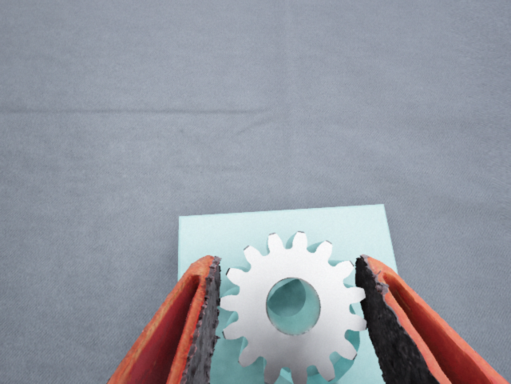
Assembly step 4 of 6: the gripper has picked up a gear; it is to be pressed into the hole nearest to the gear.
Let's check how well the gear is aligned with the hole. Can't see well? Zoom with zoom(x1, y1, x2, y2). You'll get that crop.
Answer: zoom(140, 114, 410, 384)
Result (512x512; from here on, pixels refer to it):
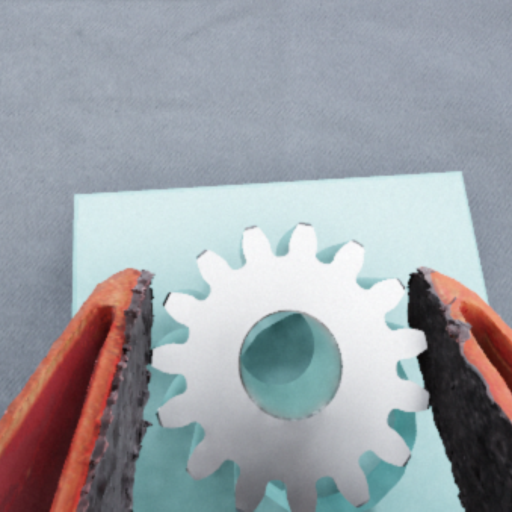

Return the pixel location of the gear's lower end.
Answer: (275, 343)

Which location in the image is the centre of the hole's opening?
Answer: (322, 409)

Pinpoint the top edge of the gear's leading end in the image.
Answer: (272, 233)

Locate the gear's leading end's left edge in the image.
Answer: (167, 343)

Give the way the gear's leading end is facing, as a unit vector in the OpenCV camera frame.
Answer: [0.02, 0.23, 0.97]

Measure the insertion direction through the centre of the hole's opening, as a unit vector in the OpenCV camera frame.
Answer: [-0.01, 0.30, 0.95]

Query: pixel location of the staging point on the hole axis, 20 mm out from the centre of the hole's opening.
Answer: (341, 426)

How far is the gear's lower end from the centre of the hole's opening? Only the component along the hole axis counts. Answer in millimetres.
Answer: Can't tell exactly from nearly end-on: probably 13 to 27 mm. A look from the side would settle it.

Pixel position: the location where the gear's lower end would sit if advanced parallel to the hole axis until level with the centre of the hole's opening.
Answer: (265, 339)

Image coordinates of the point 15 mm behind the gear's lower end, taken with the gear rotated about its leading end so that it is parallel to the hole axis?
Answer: (285, 347)

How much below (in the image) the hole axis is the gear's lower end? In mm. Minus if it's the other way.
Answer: -15.0

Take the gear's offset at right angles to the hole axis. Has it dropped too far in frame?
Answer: No

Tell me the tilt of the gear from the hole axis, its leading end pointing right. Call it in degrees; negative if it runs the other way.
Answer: 1

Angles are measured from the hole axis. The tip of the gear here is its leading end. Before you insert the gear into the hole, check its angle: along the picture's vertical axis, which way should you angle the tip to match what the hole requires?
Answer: Down
